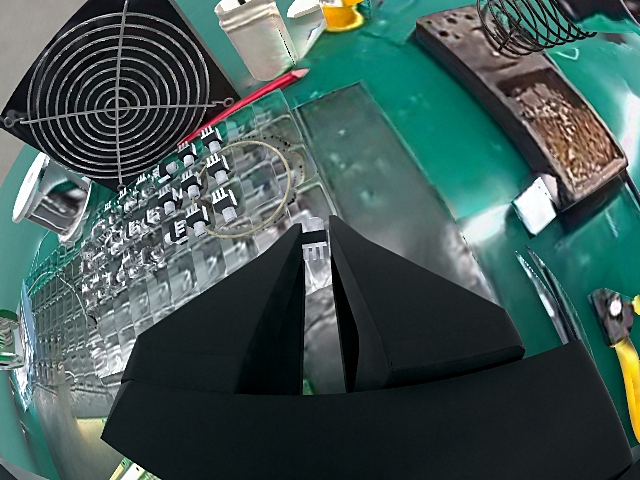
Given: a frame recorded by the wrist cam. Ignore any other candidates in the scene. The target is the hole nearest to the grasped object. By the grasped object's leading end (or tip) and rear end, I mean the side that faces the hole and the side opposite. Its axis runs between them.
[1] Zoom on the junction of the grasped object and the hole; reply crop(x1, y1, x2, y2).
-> crop(240, 160, 380, 300)
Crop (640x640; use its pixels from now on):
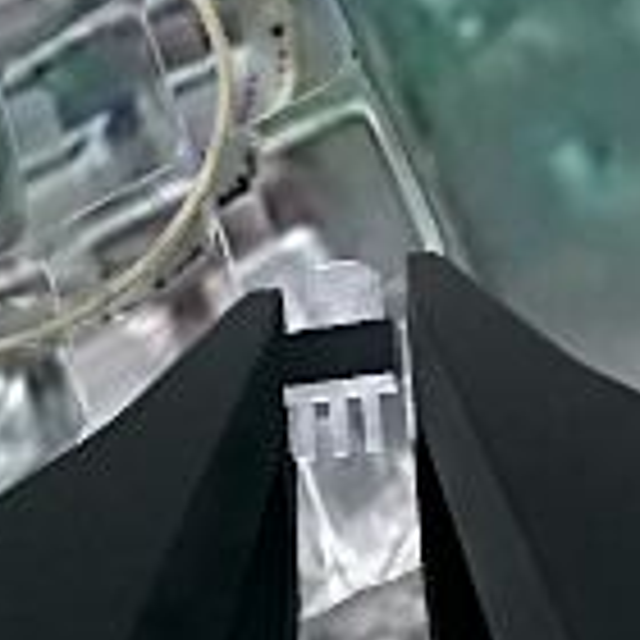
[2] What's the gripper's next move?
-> It's lined up and straight, so slide it straight in.
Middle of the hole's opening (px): [403, 425]
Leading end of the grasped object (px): [363, 386]
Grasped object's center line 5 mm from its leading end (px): [348, 369]
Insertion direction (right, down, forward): [0.25, 0.26, 0.93]
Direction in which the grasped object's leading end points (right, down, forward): [0.24, 0.29, 0.93]
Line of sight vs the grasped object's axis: 21°
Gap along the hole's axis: 10.5 mm
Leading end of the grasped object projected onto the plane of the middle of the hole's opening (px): [391, 414]
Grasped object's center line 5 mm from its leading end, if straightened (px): [347, 371]
